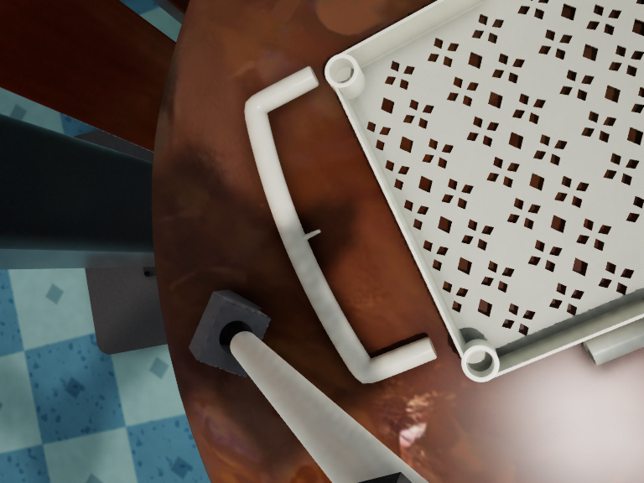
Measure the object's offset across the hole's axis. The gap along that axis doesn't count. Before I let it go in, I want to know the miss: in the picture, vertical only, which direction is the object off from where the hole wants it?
Down
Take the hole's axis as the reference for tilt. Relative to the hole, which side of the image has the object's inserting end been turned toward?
Right
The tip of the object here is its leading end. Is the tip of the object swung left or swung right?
It's swung right.
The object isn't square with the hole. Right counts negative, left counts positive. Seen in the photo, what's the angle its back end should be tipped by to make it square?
-4.1°
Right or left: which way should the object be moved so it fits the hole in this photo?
left
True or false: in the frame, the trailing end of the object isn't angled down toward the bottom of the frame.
True
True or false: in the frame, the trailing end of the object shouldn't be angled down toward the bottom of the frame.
False
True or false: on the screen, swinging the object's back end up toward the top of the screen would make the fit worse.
True
